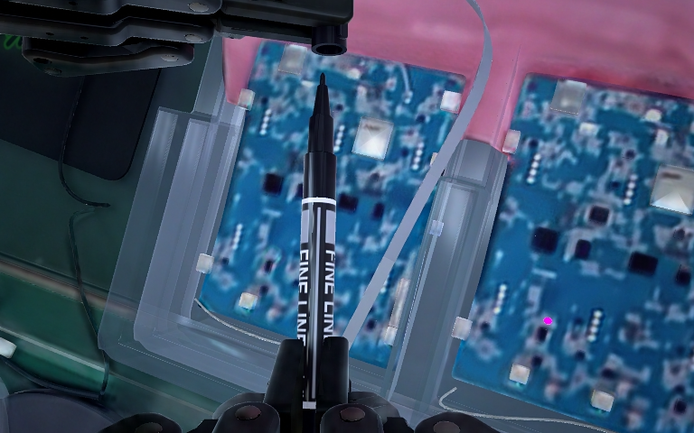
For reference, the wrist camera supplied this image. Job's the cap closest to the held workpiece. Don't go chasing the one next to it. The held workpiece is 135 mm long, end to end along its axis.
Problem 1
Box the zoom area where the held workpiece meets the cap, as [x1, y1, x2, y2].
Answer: [240, 10, 400, 170]
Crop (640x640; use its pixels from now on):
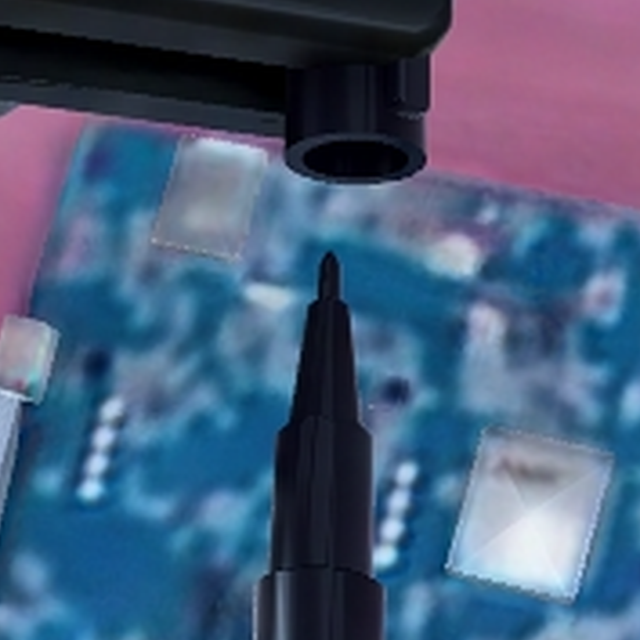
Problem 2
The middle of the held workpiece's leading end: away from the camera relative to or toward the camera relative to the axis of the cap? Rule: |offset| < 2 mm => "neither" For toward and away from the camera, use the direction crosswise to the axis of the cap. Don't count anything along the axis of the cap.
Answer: neither
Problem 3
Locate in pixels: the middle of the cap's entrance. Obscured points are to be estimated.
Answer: (355, 158)
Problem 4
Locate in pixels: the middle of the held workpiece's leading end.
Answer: (330, 252)
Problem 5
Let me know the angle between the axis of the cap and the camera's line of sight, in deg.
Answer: 69 degrees
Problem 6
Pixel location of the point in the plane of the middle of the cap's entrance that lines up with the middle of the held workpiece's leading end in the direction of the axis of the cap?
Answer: (332, 157)
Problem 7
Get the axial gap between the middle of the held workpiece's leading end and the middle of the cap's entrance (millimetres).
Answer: 7.5 mm
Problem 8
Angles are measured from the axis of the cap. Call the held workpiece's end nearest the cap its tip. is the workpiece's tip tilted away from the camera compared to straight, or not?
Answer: yes
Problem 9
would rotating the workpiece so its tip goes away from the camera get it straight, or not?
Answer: no
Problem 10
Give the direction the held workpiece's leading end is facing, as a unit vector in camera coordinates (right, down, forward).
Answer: [0.02, -0.98, 0.19]
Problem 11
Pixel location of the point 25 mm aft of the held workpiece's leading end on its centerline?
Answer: (320, 568)
